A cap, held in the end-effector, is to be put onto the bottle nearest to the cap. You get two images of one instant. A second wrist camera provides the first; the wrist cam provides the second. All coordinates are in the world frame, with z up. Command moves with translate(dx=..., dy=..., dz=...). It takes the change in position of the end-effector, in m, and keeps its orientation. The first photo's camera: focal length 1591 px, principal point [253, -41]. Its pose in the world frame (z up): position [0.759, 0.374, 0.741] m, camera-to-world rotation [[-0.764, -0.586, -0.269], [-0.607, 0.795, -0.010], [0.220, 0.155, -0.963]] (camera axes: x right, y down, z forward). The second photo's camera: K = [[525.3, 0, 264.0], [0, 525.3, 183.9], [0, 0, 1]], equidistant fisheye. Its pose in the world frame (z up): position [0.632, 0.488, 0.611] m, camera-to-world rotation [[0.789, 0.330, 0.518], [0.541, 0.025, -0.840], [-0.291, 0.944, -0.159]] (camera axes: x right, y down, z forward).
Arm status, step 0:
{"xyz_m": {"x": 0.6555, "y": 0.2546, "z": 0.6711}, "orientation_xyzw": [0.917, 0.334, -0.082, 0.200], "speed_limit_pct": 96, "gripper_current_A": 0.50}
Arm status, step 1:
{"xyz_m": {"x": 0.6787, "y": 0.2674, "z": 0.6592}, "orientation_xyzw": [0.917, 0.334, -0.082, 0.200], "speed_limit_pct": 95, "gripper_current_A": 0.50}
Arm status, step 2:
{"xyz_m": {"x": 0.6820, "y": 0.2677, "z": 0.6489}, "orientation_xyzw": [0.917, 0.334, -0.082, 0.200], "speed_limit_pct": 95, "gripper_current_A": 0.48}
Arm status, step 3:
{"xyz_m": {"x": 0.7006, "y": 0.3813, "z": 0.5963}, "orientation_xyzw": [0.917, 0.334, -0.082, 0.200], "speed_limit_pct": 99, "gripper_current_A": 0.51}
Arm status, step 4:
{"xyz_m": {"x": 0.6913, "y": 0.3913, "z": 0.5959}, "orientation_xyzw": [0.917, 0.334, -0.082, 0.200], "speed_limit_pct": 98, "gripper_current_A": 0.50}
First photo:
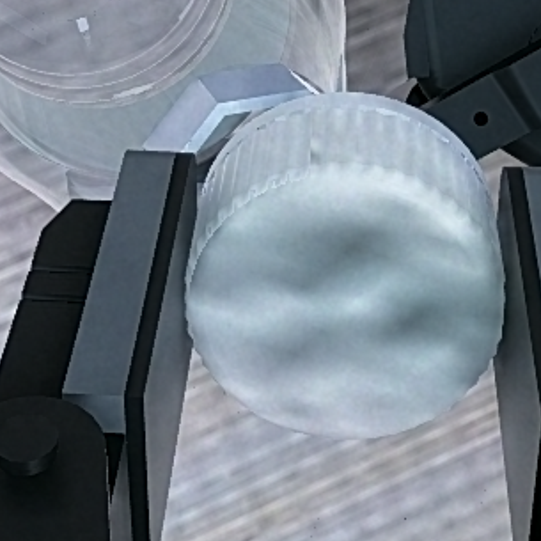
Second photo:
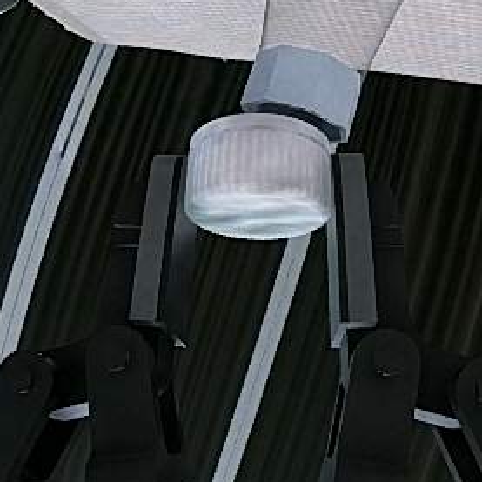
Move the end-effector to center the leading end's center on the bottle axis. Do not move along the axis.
translate(dx=0.0046, dy=0.0035, dz=0.0000)

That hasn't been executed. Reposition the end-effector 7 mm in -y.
translate(dx=0.0000, dy=-0.0070, dz=0.0000)

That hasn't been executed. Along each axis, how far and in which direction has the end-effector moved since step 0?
{"x": 0.0358, "y": 0.1367, "z": -0.0752}
